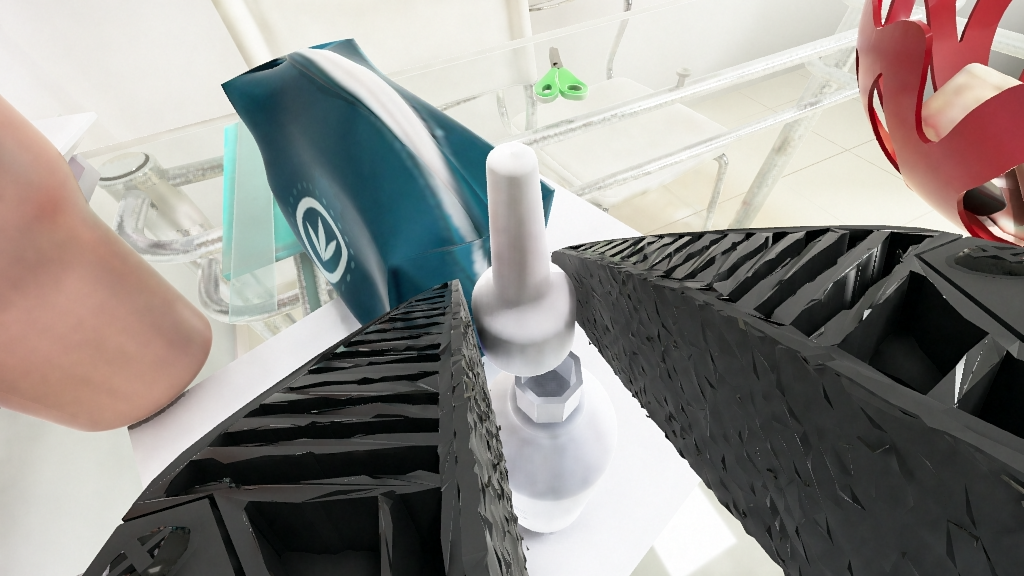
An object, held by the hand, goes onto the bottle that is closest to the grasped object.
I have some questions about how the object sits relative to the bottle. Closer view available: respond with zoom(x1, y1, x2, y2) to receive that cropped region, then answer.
zoom(300, 150, 640, 490)
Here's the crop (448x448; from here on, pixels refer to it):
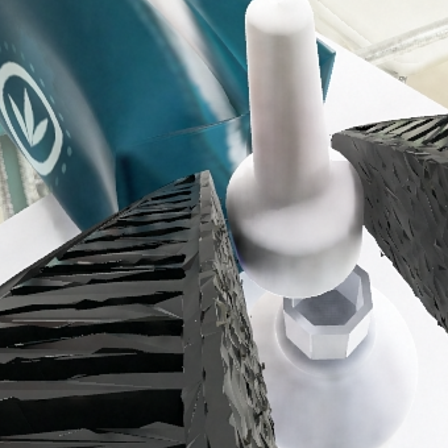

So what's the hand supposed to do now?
Move the object 4.5 mm right and 5.7 mm closer to the camera. Then push it straight on.
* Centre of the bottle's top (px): [327, 291]
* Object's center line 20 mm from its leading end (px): [291, 161]
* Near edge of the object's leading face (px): [297, 301]
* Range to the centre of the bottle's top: 8.1 cm
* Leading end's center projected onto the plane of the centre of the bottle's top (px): [299, 259]
